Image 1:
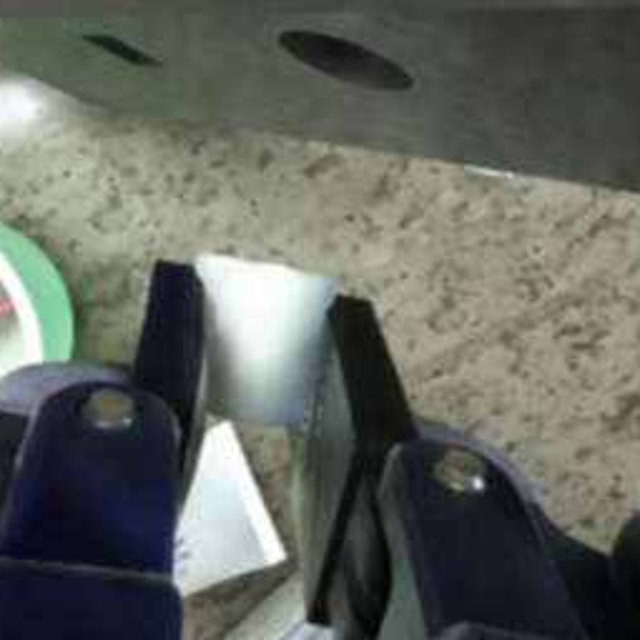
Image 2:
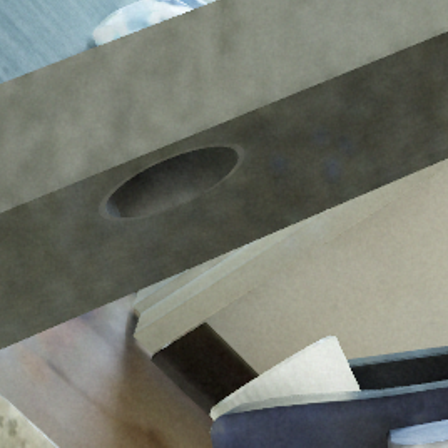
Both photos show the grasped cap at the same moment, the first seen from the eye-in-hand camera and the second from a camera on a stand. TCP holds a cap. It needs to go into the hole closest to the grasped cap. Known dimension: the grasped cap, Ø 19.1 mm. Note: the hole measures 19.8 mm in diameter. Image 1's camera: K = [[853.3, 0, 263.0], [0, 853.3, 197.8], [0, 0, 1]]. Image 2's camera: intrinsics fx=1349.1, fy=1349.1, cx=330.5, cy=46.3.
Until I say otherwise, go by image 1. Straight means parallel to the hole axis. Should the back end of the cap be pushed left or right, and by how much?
Left, 10°
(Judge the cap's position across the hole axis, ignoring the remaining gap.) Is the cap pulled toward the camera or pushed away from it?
pulled
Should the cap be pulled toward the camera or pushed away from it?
pushed
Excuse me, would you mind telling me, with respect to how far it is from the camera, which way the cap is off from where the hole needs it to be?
Too near the camera
